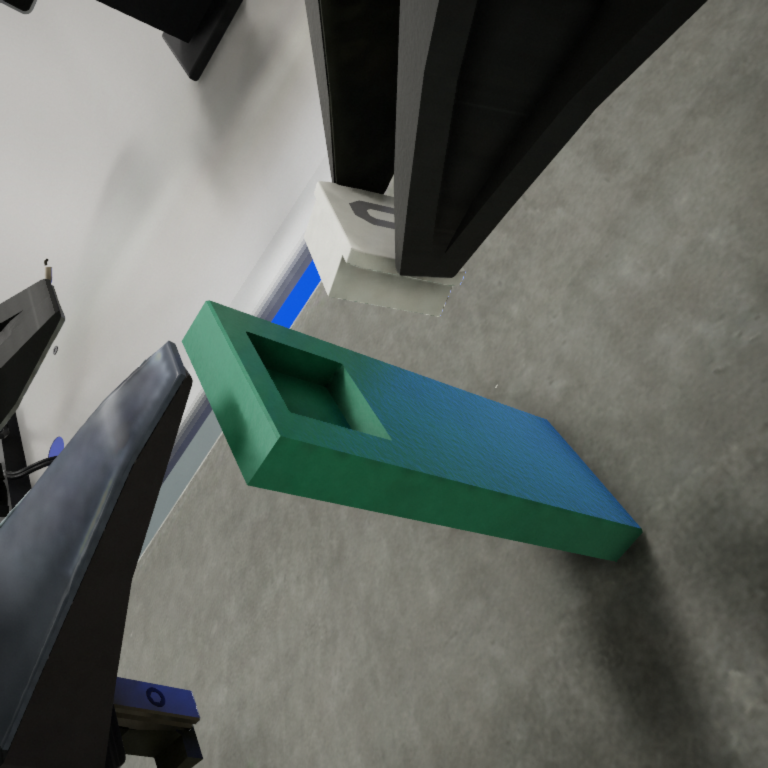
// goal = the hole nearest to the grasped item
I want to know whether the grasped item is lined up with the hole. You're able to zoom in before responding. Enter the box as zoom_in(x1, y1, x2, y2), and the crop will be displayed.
zoom_in(110, 130, 520, 540)
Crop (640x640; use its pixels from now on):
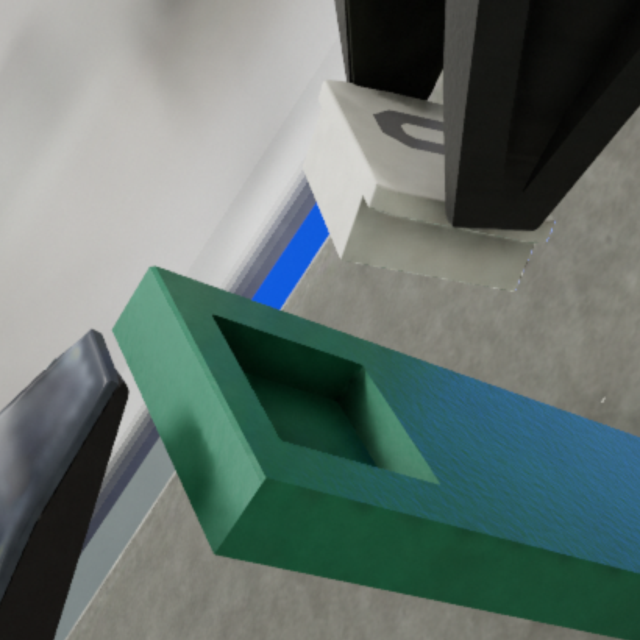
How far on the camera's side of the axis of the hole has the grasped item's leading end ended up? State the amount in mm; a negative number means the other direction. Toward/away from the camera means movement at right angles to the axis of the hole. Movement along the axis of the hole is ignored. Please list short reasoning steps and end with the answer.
Leading end at (405, 229), hole at (325, 398)
Gap along the axis ≈ 24.3 mm
Pushed straight in, it lands at (300, 385)
Its miss has a component of 2.7 px nearer to the camera
Scale that way ≈ 2.97 px/mm
Offset = 2.7 / 2.97 = 0.9 mm
Answer: 0.9
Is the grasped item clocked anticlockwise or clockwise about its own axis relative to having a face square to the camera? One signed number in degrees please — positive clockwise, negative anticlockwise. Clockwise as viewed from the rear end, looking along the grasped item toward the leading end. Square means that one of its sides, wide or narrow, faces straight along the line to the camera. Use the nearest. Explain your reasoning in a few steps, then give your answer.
Across its leading end, its midline runs from (319, 212) to (487, 245)
Square to the camera, that would run from (319, 196) to (491, 261)
So it's rolled about 23° anticlockwise
Answer: -23
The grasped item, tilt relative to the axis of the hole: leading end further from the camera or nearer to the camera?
further
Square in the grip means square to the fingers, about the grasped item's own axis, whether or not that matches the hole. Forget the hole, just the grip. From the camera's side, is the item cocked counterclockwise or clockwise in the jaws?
clockwise
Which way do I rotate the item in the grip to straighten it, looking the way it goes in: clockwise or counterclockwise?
counterclockwise
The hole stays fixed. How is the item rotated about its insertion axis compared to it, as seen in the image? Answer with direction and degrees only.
clockwise 10 degrees
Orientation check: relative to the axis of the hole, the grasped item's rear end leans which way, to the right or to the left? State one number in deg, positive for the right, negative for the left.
-12
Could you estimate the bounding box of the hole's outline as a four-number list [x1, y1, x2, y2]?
[211, 313, 441, 485]
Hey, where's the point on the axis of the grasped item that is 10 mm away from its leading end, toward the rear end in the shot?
(432, 154)
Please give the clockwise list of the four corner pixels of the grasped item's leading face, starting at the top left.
(301, 168), (461, 201), (515, 293), (339, 261)
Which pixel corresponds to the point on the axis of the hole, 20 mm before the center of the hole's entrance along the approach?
(411, 272)
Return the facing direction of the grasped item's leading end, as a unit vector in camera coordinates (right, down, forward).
[-0.33, 0.81, 0.49]
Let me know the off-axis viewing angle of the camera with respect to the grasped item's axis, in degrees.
67°
